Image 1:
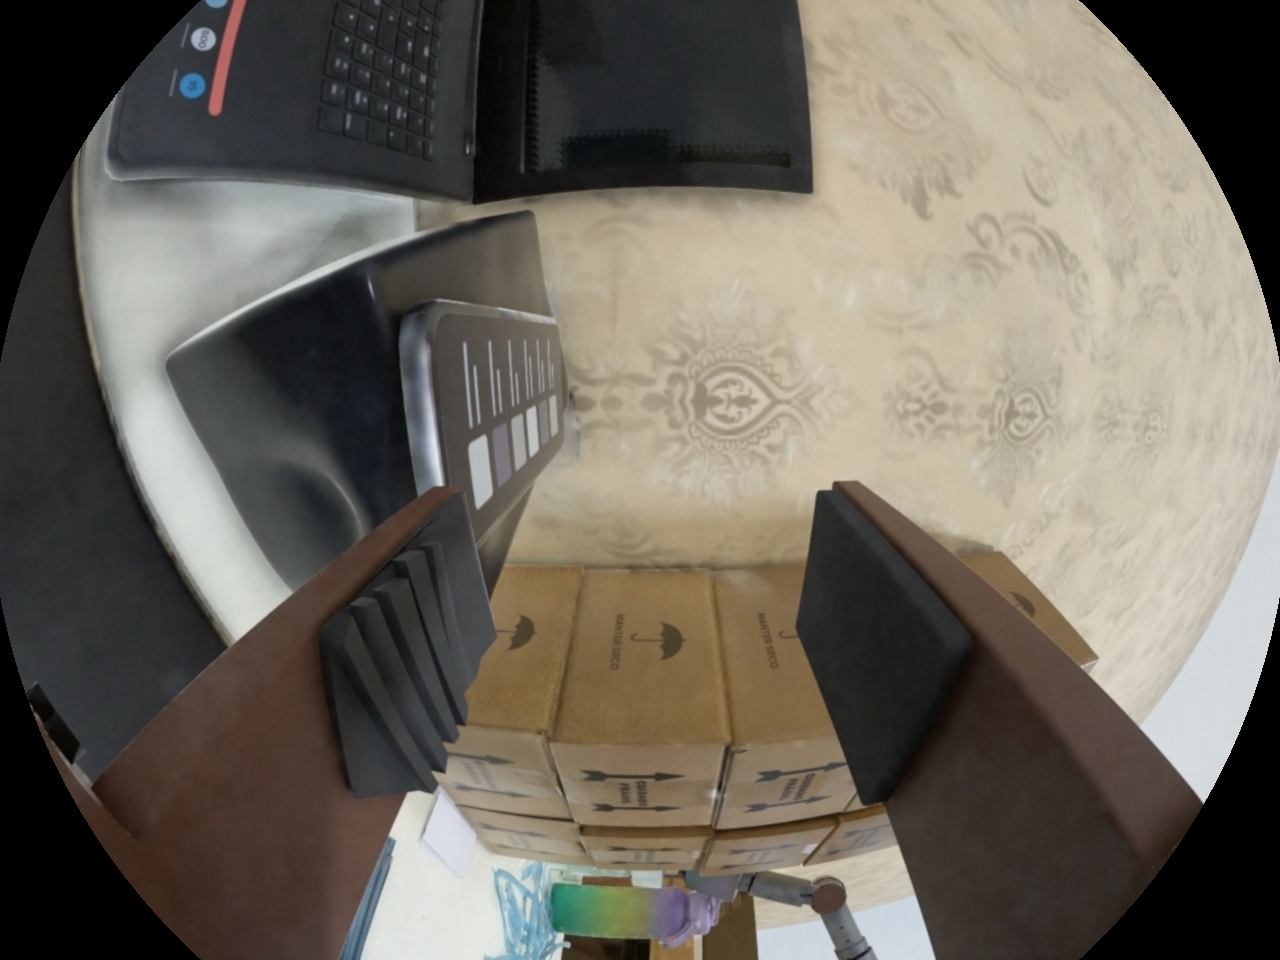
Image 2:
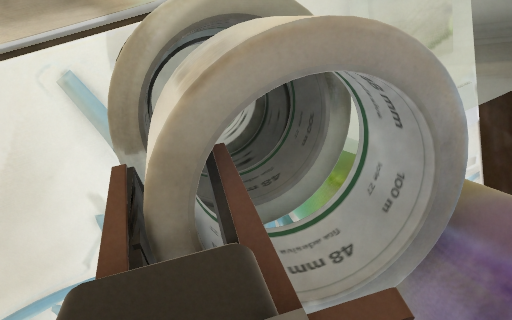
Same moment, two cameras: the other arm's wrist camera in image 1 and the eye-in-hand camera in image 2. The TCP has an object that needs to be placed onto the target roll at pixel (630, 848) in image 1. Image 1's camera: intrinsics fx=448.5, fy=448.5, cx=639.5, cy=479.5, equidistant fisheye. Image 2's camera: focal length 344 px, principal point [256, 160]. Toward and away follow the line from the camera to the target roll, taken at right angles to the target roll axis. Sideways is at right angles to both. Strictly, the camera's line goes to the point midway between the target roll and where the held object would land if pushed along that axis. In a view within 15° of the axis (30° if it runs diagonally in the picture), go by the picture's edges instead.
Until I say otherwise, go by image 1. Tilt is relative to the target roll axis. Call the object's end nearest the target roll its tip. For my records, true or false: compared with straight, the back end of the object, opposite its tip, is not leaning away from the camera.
True

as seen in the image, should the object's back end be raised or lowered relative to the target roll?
it should be raised.

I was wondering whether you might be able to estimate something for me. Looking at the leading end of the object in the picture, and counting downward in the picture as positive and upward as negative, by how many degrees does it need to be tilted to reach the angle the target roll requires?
+5°

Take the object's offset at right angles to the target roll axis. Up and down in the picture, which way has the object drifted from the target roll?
Down
